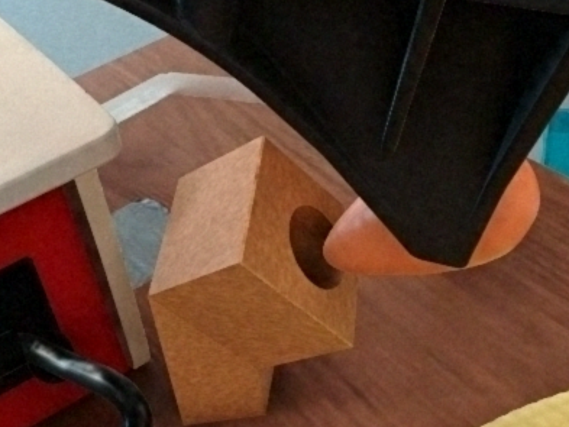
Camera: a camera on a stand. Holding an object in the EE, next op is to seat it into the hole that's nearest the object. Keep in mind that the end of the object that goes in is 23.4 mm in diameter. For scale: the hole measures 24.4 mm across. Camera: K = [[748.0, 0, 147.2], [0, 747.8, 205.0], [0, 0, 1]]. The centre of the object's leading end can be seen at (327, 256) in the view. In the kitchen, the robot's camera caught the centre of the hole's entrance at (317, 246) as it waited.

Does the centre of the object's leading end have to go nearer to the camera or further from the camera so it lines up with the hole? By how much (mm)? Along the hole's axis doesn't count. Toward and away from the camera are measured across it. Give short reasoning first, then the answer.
Leading end at (327, 256), hole at (317, 246)
Gap along the axis ≈ 0.8 mm
Pushed straight in, it lands at (325, 257)
Its miss has a component of 3.5 px further from the camera
Scale that way ≈ 1.99 px/mm
Offset = 3.5 / 1.99 = 1.8 mm
Final answer: 1.8 mm nearer
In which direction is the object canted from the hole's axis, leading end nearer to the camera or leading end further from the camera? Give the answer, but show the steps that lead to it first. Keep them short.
If it were straight, the object would be seen about 58° from end-on
It's seen about 55° from end-on
Its tail end leans 58 - 55 = 3° nearer to the camera, so its leading end points further from the camera
Final answer: Further
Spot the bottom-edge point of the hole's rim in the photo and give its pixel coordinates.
(333, 288)
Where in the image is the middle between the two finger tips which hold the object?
(439, 222)
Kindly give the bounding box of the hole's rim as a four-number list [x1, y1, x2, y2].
[289, 205, 344, 289]
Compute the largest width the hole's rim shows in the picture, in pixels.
89
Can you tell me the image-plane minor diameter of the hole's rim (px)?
49
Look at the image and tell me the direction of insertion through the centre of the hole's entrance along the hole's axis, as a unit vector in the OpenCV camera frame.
[-0.65, 0.32, 0.69]
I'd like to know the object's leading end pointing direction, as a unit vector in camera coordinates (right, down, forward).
[-0.60, 0.37, 0.71]
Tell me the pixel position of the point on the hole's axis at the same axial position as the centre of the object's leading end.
(319, 245)
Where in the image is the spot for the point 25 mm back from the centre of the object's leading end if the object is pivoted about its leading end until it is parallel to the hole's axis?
(407, 229)
